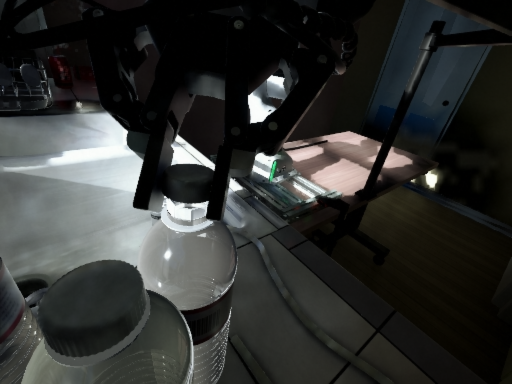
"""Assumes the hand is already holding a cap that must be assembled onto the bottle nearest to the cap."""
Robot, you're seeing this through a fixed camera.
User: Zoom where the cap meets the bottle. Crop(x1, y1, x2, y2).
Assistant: crop(140, 150, 240, 250)
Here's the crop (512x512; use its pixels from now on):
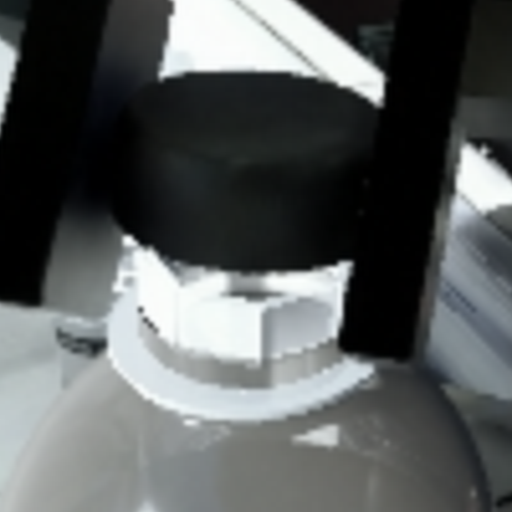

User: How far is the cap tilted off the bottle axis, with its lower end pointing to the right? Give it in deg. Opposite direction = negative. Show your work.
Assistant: Lower end at (255, 209)
10 mm back along its center line: (260, 125)
If it were straight, that would be at (255, 129)
The difference has a component of 5.3 px to the right
At about 9.78 px/mm, that's 5.3 / 9.78 = 0.5 mm
Its top leans asin(0.5 / 10) = 3° that way, so its lower end points to the left
Answer: -3

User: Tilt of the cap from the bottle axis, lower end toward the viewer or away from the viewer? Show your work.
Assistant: Lower end at (255, 209)
10 mm back along its center line: (260, 125)
If it were straight, that would be at (255, 129)
The difference has a component of 3.8 px away from the viewer
At about 4.47 px/mm, that's 3.8 / 4.47 = 0.9 mm
Its top leans asin(0.9 / 10) = 5° that way, so its lower end points toward the viewer
Answer: Toward

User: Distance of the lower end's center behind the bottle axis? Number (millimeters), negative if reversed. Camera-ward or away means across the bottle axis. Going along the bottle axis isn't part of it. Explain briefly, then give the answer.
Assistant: Lower end at (255, 209), bottle at (254, 243)
Gap along the axis ≈ 4.0 mm
Pushed straight on, it lands at (256, 240)
Its miss has a component of 2.8 px away from the viewer
Scale that way ≈ 4.93 px/mm
Offset = 2.8 / 4.93 = 0.6 mm
Answer: 0.6
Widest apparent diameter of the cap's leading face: 284 px
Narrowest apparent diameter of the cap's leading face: 124 px
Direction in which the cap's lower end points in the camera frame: [-0.16, 0.89, 0.43]
